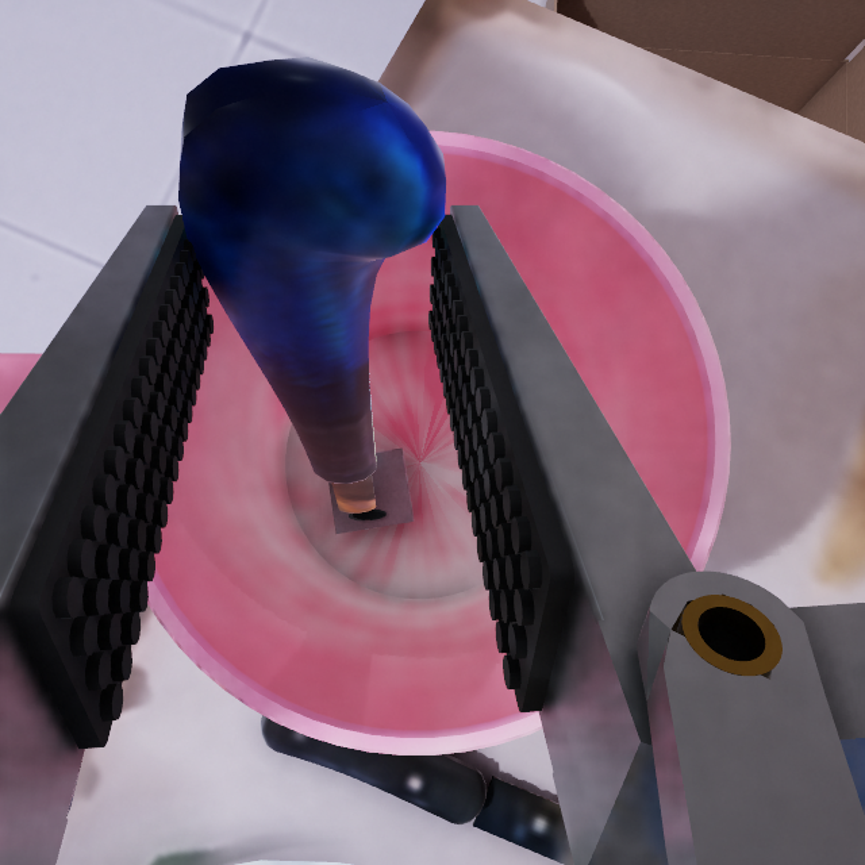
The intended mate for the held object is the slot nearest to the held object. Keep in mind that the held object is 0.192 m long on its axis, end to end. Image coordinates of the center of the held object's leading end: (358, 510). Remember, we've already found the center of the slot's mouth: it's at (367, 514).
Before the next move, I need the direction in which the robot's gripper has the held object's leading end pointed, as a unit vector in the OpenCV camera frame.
[-0.04, 0.36, 0.93]
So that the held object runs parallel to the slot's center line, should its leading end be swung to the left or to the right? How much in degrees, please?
1° right
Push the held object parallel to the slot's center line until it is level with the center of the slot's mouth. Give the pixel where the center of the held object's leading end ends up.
(360, 510)
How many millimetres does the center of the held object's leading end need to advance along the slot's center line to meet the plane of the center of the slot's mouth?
Can't tell exactly when looking along the axis: probably 0 to 15 mm. A look from the side would settle it.
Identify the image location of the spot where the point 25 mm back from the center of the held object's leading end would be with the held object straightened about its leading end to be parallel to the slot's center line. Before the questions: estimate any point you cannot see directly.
(351, 511)
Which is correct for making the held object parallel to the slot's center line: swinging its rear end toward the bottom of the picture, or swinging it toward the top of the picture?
Down
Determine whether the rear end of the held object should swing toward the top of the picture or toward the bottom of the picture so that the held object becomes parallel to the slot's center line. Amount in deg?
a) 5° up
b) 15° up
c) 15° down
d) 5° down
c
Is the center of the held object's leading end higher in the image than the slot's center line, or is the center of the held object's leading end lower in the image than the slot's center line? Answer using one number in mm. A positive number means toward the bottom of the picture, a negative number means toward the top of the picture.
-1.6
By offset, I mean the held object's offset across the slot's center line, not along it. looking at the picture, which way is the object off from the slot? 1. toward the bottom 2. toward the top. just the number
2
